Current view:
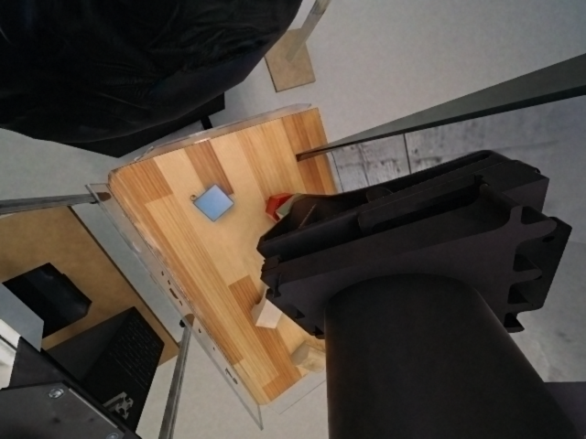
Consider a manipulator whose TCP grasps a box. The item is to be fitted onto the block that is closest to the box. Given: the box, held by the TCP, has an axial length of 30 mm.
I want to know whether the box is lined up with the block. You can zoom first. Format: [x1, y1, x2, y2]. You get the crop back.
[240, 140, 350, 250]
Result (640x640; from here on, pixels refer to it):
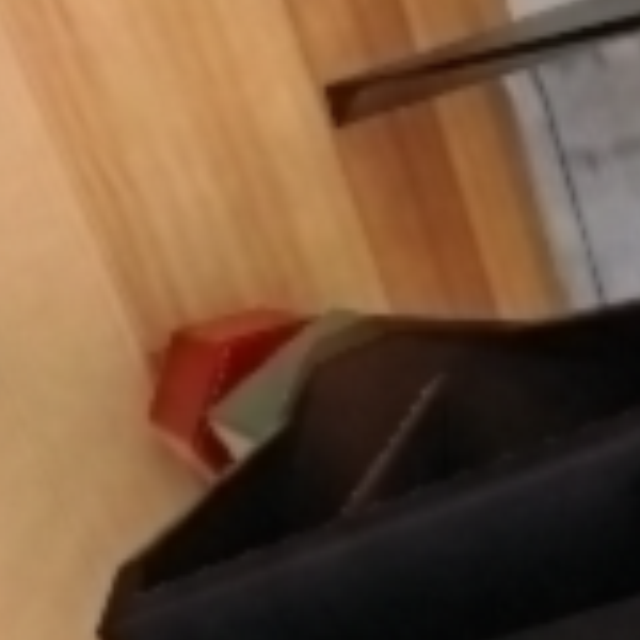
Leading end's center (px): (311, 424)
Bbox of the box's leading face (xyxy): [201, 302, 408, 542]
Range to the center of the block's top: 21.6 cm
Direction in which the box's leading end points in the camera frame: [-0.51, -0.24, 0.83]
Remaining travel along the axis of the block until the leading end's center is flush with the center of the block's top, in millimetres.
Unclear at this size: about 28 to 50 mm. A closer look would help.
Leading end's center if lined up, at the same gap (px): (365, 446)
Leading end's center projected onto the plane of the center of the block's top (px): (247, 400)
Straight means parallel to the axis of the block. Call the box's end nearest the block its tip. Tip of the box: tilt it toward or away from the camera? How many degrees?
Away, 10°
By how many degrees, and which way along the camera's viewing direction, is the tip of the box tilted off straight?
10° toward the camera
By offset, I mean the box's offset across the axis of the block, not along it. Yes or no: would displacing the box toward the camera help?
No
